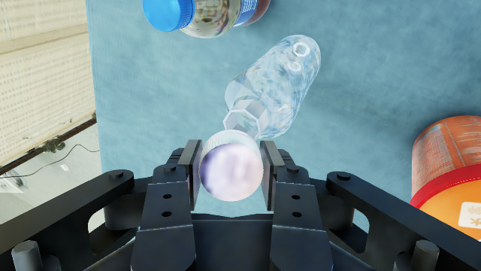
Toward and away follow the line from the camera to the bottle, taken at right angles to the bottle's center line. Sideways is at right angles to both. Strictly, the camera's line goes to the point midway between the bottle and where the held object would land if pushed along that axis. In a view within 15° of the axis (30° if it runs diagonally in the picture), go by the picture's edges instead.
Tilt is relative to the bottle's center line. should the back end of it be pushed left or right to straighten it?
left

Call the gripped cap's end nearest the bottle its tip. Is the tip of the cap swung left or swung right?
It's swung left.

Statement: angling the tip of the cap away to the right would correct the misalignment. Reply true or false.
true

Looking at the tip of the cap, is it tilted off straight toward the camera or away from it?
Away

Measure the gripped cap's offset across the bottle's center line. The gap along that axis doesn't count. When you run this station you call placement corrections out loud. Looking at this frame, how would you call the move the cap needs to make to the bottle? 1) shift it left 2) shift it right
1

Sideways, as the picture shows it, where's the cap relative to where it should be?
Too far right
